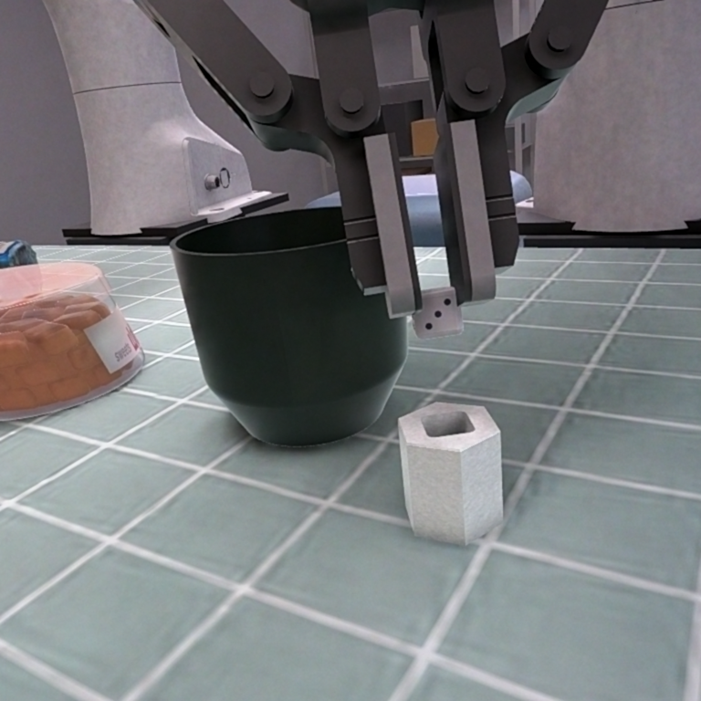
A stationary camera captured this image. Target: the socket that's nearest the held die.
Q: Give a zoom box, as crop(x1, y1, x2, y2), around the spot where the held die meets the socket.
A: crop(290, 210, 540, 460)
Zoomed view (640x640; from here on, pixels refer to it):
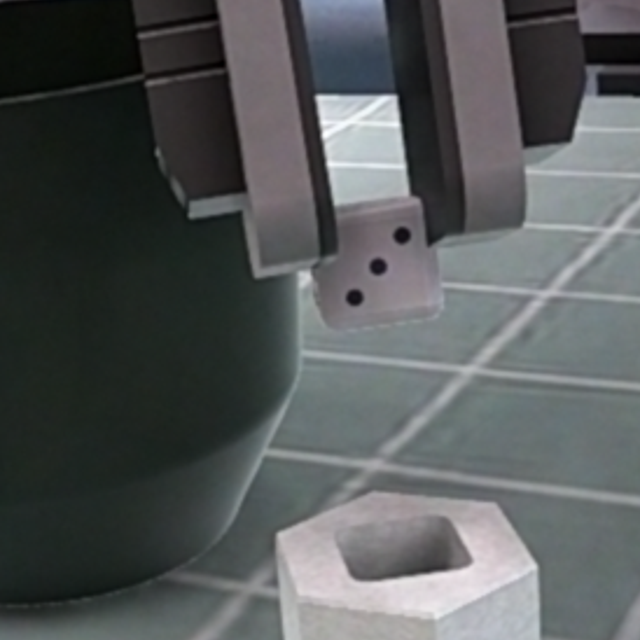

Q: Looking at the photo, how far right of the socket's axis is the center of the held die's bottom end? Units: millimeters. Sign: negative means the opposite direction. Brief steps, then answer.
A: Lower end at (380, 322), socket at (401, 547)
Gap along the axis ≈ 23.2 mm
Pushed straight in, it lands at (394, 540)
Its miss has a component of 6.7 px left
Scale that way ≈ 10.2 px/mm
Offset = 6.7 / 10.2 = 0.7 mm
Answer: -0.7

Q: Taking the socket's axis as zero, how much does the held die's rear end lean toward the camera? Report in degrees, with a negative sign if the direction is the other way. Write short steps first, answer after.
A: If it were straight, the held die would be seen about 70° from end-on
It's seen about 83° from end-on
Its rear end leans 83 - 70 = 13° away from the camera, so its lower end points toward the camera
Answer: -13

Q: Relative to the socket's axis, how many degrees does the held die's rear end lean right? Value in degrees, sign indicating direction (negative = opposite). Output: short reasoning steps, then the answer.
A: Lower end at (380, 322)
10 mm back along its center line: (366, 217)
If it were straight, that would be at (373, 220)
The difference has a component of 7.1 px left
At about 10.84 px/mm, that's 7.1 / 10.84 = 0.7 mm
Its rear end leans asin(0.7 / 10) = 4° that way, so its lower end points right
Answer: -4

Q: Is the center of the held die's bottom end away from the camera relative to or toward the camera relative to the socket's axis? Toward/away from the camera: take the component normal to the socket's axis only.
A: away

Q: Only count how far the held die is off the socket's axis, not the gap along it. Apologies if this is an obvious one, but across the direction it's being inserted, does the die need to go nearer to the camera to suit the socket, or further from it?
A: nearer

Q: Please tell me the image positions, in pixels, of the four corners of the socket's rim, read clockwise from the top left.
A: (329, 528), (446, 512), (478, 567), (353, 585)

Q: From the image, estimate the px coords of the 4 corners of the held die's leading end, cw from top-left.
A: (316, 324), (431, 308), (448, 319), (324, 337)

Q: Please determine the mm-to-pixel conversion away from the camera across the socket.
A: 4.8

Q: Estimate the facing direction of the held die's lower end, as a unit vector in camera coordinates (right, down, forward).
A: [0.15, 0.98, 0.12]
